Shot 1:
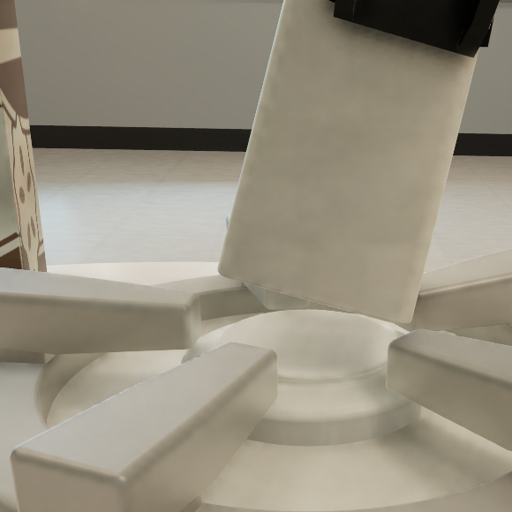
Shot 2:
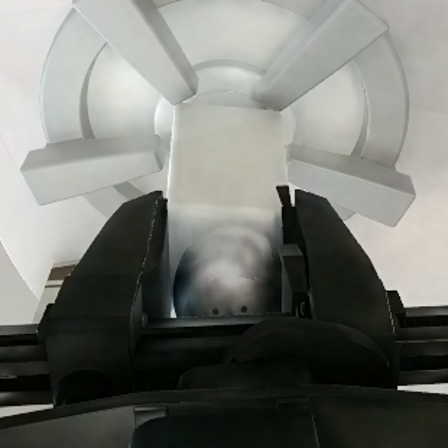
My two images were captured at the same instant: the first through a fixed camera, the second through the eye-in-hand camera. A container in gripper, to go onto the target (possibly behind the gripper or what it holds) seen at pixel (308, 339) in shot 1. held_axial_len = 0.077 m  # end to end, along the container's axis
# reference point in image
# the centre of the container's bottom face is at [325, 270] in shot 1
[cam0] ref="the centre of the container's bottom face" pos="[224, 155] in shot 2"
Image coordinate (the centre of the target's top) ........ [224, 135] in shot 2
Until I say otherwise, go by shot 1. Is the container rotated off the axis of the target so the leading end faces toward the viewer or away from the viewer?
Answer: away
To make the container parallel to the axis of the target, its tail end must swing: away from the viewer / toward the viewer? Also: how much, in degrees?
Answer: away, 4°
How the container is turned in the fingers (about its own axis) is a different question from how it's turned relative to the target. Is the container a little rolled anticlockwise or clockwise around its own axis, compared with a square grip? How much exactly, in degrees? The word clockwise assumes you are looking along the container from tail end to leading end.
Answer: clockwise, 7°
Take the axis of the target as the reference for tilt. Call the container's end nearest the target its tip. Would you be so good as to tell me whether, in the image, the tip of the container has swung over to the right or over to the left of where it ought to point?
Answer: It has swung 12° over to the left.
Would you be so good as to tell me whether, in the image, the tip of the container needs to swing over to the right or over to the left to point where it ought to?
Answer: It needs to swing 12° over to the right.
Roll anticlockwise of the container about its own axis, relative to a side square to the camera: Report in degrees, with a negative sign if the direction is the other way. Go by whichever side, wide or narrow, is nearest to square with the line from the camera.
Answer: -3
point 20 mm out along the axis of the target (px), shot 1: [309, 241]
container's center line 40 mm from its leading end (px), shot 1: [379, 53]
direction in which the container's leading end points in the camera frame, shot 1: [-0.23, 0.88, 0.42]
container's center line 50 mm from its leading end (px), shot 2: [224, 247]
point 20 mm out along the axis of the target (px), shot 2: [221, 173]
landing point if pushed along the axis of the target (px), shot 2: [226, 128]
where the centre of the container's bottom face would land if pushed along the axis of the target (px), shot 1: [324, 341]
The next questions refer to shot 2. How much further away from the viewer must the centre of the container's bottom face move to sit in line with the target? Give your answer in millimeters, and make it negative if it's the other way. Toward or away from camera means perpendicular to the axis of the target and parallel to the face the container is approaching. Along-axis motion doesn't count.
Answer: 3
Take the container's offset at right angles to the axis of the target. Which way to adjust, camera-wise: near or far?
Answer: Far.
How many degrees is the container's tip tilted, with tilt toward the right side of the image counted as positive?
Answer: -2°
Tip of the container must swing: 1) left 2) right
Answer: 2
